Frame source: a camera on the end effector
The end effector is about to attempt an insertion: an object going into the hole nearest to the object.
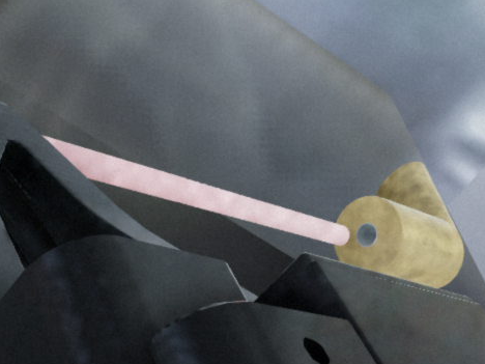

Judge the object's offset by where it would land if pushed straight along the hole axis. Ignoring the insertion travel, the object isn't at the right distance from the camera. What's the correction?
Bring it closer to the camera.
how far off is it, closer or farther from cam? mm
farther, 2 mm
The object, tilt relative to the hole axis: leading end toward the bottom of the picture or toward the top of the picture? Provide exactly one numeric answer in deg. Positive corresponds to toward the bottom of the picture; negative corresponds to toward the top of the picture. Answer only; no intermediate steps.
0
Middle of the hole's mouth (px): (366, 234)
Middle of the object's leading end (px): (340, 235)
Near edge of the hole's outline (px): (376, 237)
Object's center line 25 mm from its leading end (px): (289, 220)
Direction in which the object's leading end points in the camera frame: [0.68, 0.24, 0.69]
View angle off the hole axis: 33°
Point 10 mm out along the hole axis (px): (348, 229)
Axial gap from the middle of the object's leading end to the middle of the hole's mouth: 1.1 cm
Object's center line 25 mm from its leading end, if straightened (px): (289, 221)
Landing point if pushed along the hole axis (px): (360, 240)
